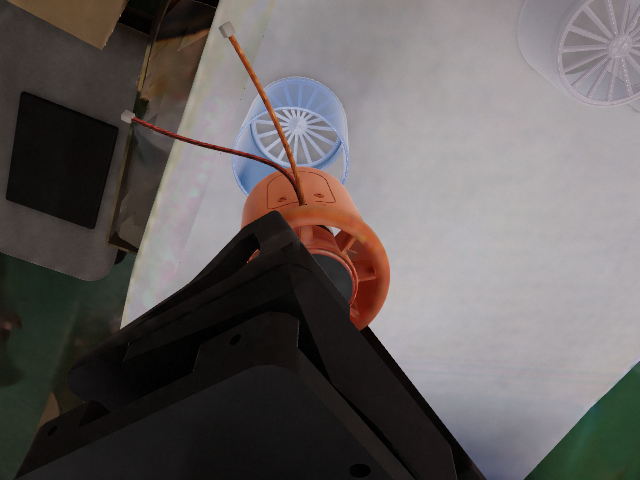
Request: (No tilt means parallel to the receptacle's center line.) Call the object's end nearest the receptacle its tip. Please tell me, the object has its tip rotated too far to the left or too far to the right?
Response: Too far to the left.
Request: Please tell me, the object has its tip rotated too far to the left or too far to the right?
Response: Too far to the left.
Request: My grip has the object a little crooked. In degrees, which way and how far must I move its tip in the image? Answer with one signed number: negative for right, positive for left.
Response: -7.3°
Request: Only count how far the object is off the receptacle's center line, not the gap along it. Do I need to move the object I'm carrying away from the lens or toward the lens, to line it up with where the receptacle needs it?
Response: I need to move it toward the lens.
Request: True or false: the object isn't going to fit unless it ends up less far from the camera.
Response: True
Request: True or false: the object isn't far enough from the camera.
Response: False
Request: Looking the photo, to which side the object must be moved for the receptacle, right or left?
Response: Left
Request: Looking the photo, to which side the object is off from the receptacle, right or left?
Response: Right
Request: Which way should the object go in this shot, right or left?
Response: It should go left.
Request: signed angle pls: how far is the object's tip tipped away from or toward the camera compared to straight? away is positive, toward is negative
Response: +5.7°
